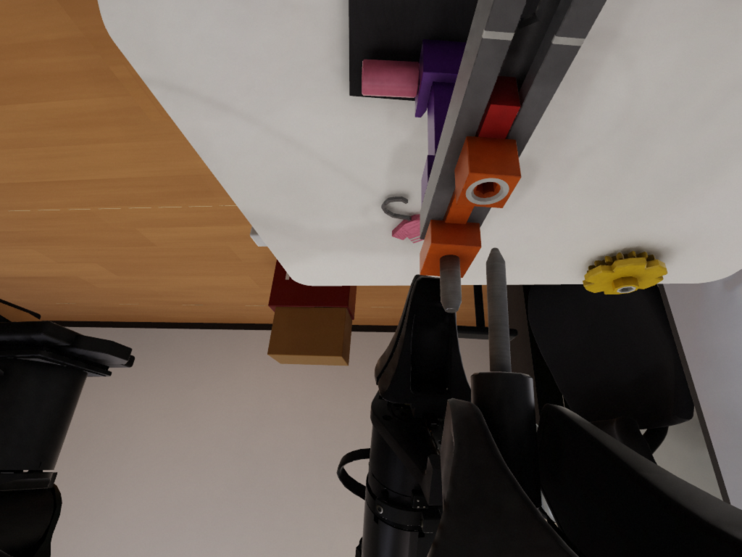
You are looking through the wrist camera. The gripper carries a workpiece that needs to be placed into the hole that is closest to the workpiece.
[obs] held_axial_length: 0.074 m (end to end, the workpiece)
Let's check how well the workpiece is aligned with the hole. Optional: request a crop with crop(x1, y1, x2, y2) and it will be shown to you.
crop(370, 130, 580, 340)
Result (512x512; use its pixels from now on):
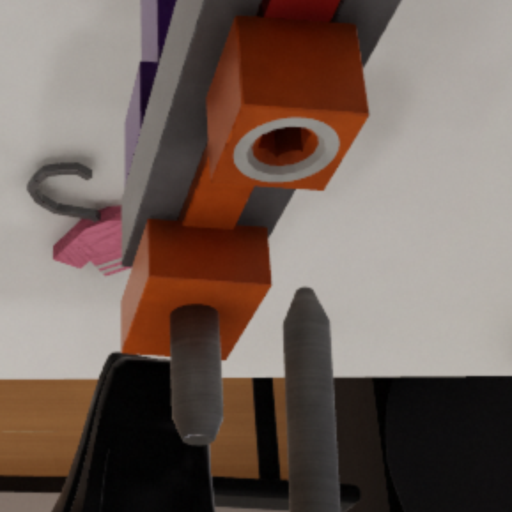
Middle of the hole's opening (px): x=285, y=151
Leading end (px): x=304, y=288
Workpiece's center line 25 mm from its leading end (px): x=313, y=471
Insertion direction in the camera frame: [0.06, -0.90, 0.43]
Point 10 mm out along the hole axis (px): x=290, y=207
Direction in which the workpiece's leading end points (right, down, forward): [0.06, -0.95, 0.31]
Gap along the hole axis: 24.6 mm
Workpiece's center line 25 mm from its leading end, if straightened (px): x=322, y=464
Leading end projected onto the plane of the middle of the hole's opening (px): x=290, y=143
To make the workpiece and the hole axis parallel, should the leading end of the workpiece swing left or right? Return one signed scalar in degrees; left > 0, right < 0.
2.6
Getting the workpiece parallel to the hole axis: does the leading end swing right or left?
Left
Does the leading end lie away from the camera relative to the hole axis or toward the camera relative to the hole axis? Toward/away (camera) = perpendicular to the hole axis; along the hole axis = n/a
Toward
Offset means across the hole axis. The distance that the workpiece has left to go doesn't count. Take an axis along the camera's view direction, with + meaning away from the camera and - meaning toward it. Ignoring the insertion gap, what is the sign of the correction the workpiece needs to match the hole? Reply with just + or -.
+
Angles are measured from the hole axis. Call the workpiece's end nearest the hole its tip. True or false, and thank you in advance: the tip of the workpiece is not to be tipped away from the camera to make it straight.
False
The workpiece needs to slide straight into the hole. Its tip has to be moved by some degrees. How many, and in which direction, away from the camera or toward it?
7.2 degrees, away from the camera.
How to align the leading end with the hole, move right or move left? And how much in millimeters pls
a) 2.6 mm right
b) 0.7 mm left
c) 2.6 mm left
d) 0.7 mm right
b
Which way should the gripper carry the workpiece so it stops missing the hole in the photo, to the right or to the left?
It should carry it to the left.
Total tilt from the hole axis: 7.6°
